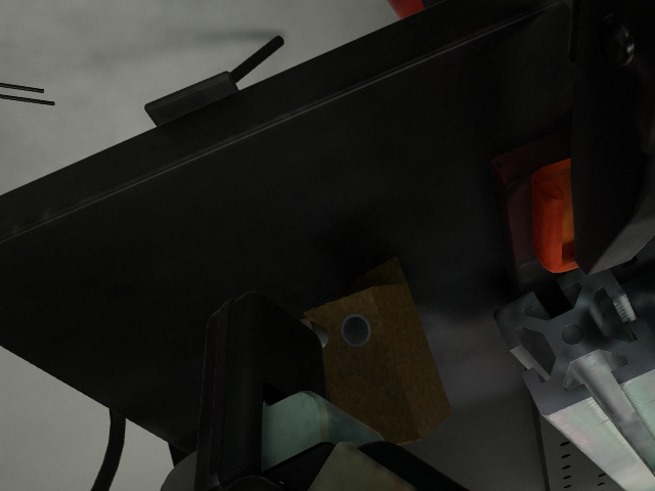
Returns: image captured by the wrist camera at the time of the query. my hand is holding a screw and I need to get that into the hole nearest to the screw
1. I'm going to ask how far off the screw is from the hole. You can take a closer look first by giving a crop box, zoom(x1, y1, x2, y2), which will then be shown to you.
zoom(280, 270, 390, 380)
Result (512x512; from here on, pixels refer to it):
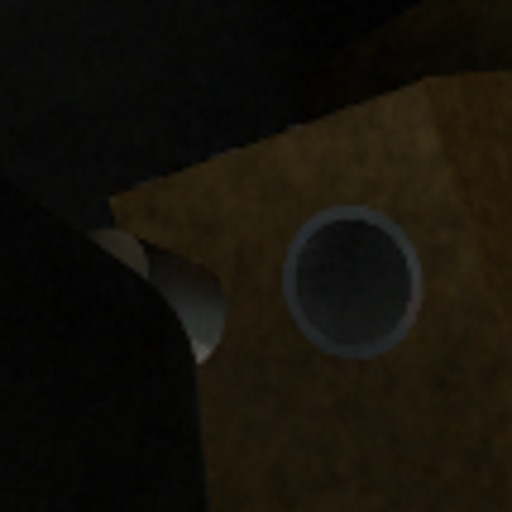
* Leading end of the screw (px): (183, 318)
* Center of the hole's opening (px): (352, 282)
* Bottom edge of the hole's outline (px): (367, 345)
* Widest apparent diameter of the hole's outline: 130 px
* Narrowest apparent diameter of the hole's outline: 115 px
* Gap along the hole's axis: 20.8 mm
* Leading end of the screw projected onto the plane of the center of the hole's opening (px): (356, 277)
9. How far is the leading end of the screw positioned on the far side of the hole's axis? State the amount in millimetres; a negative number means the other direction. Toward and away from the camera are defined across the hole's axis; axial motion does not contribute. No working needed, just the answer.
-0.3
